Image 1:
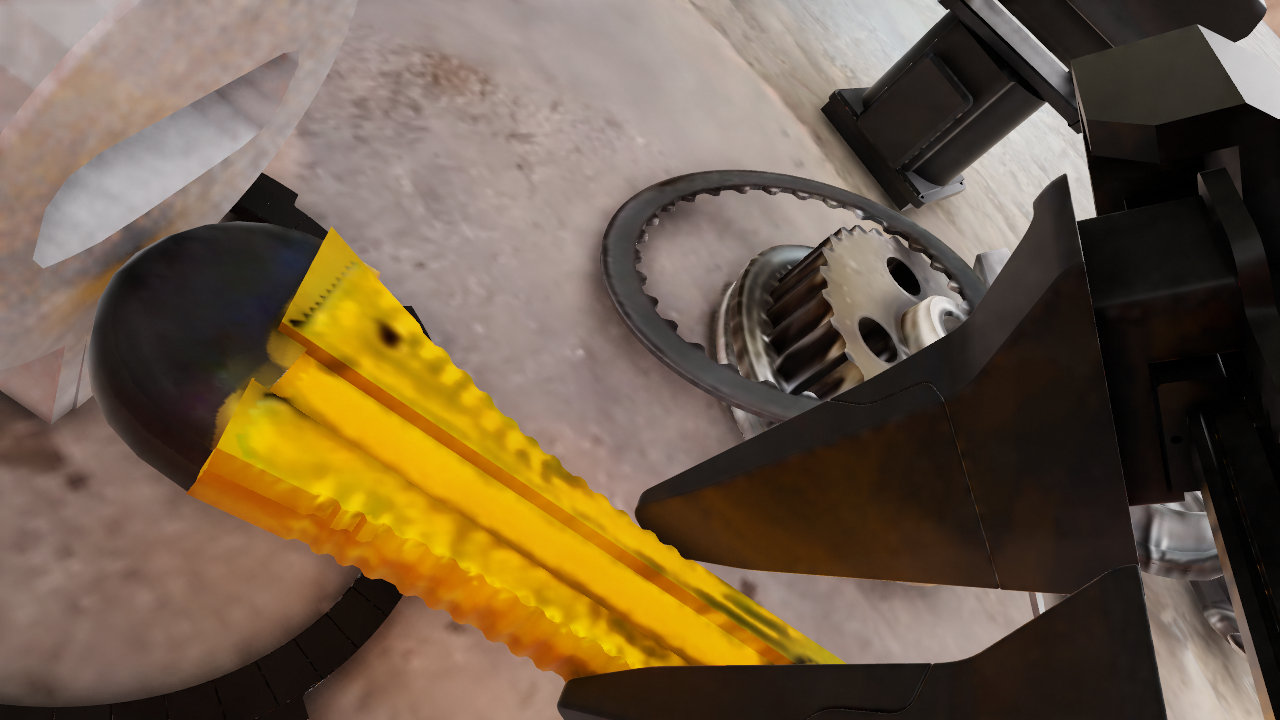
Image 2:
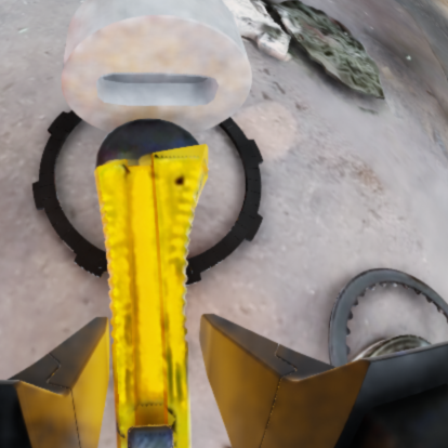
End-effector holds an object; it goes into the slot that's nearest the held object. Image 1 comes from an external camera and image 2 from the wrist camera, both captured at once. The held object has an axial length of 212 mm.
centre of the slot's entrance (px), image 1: [181, 152]
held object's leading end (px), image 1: [132, 266]
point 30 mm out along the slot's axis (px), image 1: [385, 309]
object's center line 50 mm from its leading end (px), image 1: [449, 473]
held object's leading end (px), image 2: [147, 123]
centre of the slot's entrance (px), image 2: [157, 90]
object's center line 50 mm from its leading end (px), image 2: [156, 235]
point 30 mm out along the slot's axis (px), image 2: [162, 159]
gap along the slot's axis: 0.5 mm
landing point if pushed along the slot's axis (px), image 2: [147, 122]
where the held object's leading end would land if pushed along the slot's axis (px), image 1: [129, 264]
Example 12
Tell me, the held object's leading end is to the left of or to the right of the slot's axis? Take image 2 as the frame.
left
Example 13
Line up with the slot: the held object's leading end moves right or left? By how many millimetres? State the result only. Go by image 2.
right, 4.5 mm
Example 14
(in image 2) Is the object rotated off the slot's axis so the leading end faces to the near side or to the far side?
far side
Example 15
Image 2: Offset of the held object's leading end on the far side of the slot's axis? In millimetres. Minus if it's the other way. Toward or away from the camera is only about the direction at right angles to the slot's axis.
20.5
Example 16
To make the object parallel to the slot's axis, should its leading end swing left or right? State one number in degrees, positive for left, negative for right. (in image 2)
-1
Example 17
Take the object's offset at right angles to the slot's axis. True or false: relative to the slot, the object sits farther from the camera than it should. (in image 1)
True
